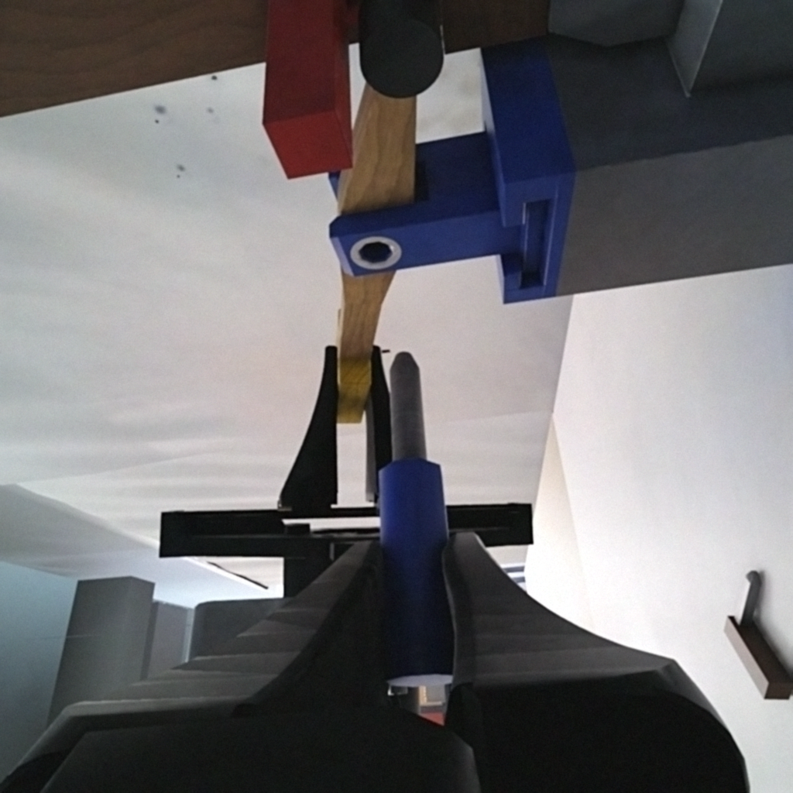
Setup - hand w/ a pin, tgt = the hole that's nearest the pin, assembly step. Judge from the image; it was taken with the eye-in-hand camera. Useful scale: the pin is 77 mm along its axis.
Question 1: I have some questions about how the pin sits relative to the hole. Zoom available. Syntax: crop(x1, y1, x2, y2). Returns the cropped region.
crop(180, 140, 530, 490)
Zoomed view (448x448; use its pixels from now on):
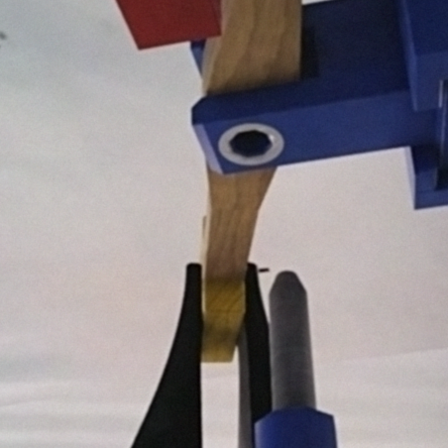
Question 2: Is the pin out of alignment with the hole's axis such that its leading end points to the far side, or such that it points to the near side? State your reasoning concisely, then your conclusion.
If it were straight, the pin would be seen about 63° from end-on
It's seen about 51° from end-on
Its back end leans 63 - 51 = 12° to the near side, so its leading end points to the far side
Answer: far side
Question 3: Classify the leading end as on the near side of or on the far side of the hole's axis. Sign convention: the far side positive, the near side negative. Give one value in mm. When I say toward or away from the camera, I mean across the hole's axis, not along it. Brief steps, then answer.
Leading end at (286, 276), hole at (251, 144)
Gap along the axis ≈ 36.8 mm
Pushed straight in, it lands at (274, 132)
Its miss has a component of 10.7 px to the near side
Scale that way ≈ 2.8 px/mm
Offset = 10.7 / 2.8 = 3.8 mm
Answer: -3.8
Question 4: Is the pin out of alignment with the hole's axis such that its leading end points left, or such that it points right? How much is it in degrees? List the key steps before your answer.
Leading end at (286, 276)
30 mm back along its center line: (294, 404)
If it were straight, that would be at (298, 416)
The difference has a component of 3.7 px left
At about 5.38 px/mm, that's 3.7 / 5.38 = 0.7 mm
Its back end leans asin(0.7 / 30) = 1° that way, so its leading end points right
Answer: 1° right
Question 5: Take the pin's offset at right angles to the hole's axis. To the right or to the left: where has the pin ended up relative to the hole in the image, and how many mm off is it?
To the right, 5.5 mm
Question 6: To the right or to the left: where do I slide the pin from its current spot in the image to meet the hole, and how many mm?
To the left, 5.5 mm
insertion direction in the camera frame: [-0.07, -0.92, 0.40]
